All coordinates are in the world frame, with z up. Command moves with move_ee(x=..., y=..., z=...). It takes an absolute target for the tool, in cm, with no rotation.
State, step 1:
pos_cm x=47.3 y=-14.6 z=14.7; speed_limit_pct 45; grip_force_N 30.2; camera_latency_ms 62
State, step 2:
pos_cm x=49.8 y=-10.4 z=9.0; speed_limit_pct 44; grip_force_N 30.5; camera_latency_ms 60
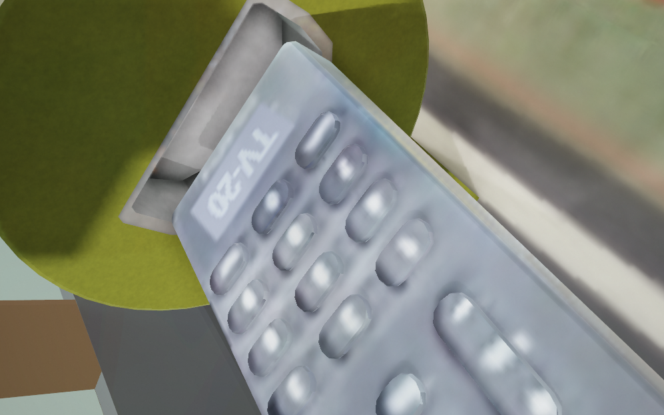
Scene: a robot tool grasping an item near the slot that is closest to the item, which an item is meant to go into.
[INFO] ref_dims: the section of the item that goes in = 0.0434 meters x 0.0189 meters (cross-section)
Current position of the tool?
x=49.8 y=-10.4 z=9.0
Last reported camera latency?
60 ms
